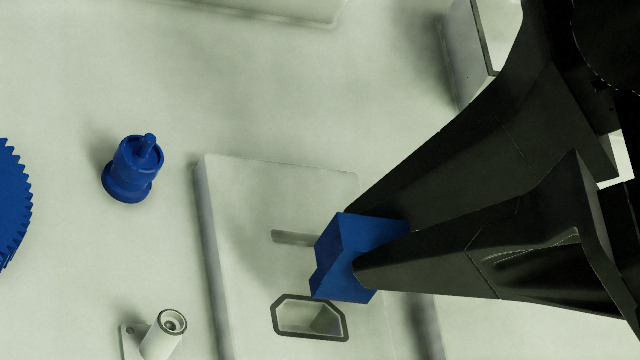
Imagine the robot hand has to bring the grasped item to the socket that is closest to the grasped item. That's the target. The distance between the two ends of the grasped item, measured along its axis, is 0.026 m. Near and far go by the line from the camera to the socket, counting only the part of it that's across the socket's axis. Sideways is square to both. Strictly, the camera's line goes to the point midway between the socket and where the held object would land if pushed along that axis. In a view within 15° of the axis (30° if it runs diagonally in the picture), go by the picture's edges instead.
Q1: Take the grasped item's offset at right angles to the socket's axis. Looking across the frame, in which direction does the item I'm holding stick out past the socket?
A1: To the right.

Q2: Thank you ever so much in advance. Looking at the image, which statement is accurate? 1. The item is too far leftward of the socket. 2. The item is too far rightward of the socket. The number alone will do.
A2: 2

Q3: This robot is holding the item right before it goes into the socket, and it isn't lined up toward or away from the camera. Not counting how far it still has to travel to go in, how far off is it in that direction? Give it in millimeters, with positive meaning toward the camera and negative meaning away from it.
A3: +1.4 mm
